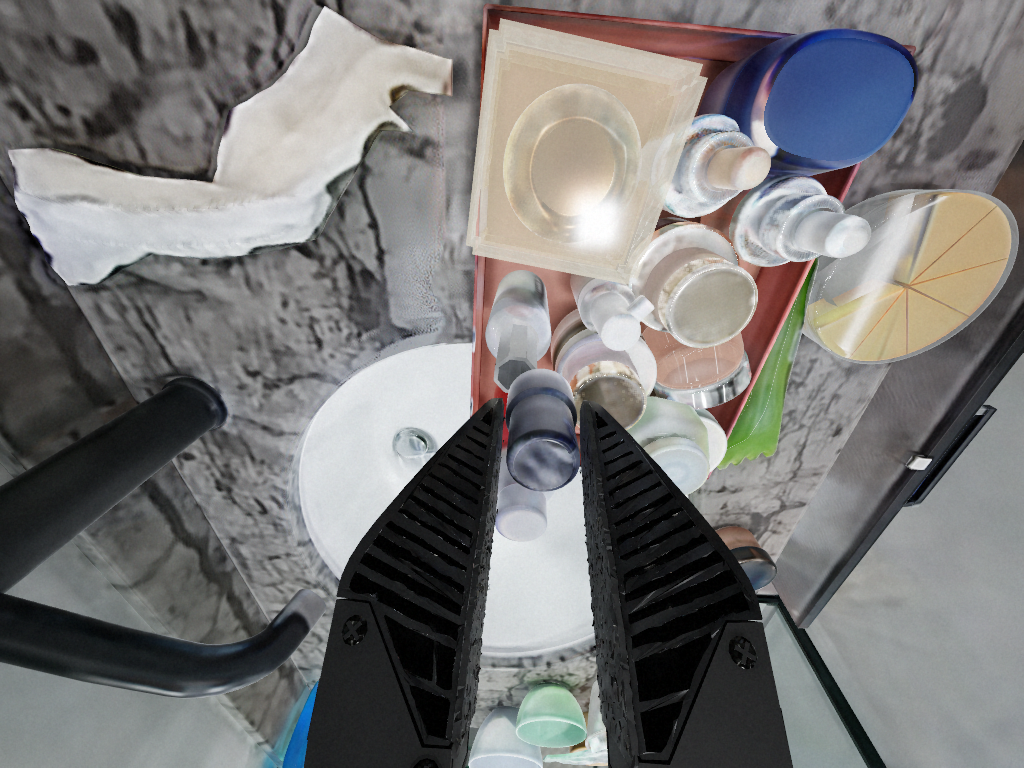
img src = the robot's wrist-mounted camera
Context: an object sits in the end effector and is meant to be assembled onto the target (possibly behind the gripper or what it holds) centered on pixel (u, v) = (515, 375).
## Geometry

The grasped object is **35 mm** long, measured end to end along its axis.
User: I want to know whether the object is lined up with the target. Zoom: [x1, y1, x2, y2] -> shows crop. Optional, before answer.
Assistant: [440, 310, 660, 530]
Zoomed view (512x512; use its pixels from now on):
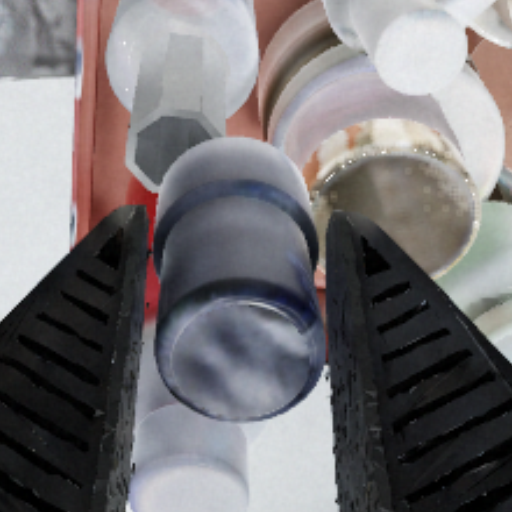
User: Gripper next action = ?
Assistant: Swing the object's rear end 5.3° away from the camera, pivoting on its leading end. Move the object 8.7 mm left. Then guide it straight on.
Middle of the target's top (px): (174, 152)
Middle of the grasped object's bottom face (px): (232, 205)
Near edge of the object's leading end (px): (235, 136)
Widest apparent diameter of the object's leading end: 151 px
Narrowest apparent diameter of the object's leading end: 133 px
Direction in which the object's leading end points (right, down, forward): [0.05, -0.42, 0.91]
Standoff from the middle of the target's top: 15.3 mm
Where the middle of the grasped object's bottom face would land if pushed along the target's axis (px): (230, 153)
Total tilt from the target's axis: 5.3°
